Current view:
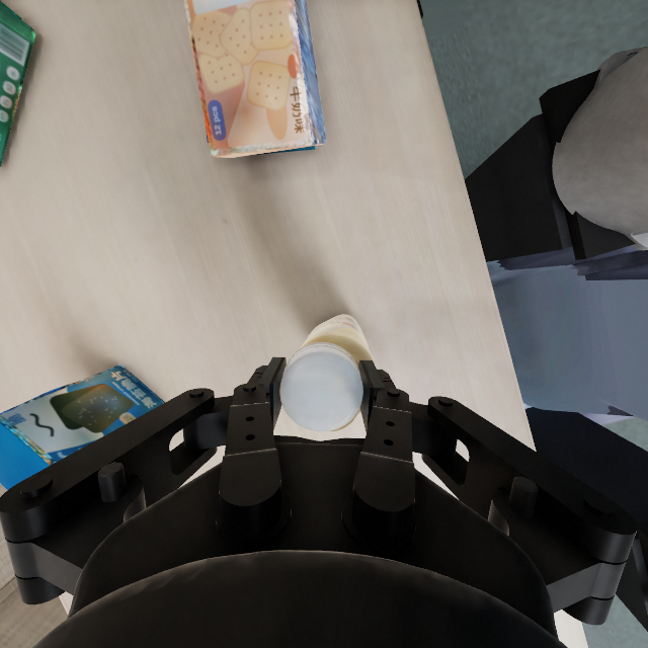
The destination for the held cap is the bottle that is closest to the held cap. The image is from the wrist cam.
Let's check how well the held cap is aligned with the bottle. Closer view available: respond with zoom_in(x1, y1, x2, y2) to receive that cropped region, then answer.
zoom_in(260, 270, 450, 460)
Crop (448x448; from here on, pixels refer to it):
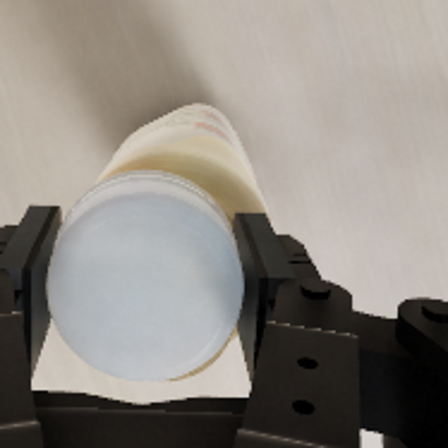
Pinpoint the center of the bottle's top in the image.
[161, 313]
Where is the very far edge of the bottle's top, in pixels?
[145, 379]
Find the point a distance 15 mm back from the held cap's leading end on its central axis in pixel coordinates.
[145, 283]
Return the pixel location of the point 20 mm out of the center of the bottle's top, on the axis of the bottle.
[154, 351]
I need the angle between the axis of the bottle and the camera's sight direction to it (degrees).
23.3
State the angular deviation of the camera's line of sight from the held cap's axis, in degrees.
19.6
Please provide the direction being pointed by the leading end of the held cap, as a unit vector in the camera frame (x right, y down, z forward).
[0.00, -0.15, 0.99]
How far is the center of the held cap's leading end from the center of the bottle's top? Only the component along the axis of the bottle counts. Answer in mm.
8.1 mm
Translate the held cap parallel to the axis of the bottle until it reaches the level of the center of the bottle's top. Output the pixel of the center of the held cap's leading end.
[149, 246]
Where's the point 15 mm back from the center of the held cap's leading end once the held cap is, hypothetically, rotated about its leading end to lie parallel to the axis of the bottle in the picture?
[138, 281]
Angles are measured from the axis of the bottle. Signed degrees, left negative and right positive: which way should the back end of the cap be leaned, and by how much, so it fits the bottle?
-5.2°
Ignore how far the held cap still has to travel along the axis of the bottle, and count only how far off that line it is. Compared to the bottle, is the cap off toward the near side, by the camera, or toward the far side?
Toward the near side, 15.4 mm.
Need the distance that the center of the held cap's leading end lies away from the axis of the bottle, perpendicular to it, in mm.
16.7
